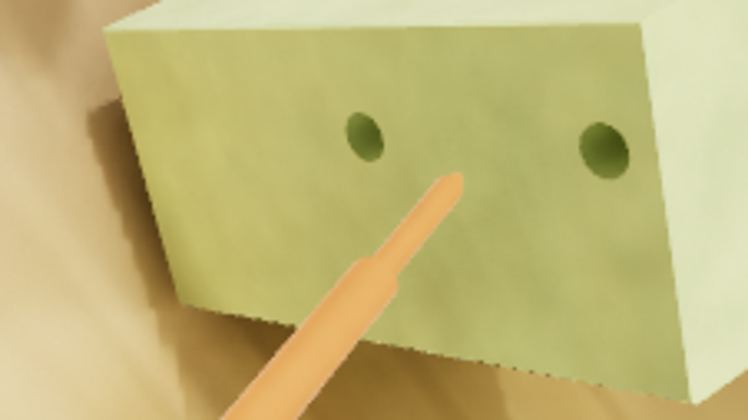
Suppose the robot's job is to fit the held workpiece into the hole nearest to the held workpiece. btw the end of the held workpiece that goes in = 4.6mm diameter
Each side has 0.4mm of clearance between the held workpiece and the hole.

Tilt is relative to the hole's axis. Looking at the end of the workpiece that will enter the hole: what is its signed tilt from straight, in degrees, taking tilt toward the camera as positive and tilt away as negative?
-4.4°
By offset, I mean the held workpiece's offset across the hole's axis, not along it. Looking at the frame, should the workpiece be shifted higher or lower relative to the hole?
Lower
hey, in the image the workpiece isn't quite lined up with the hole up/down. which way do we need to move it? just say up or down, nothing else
down
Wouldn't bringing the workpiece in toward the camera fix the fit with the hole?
Yes
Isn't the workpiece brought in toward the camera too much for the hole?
No
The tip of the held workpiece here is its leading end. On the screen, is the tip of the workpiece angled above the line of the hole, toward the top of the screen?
Yes
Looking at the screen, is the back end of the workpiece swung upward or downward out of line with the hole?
downward
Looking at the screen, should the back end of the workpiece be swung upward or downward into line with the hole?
upward
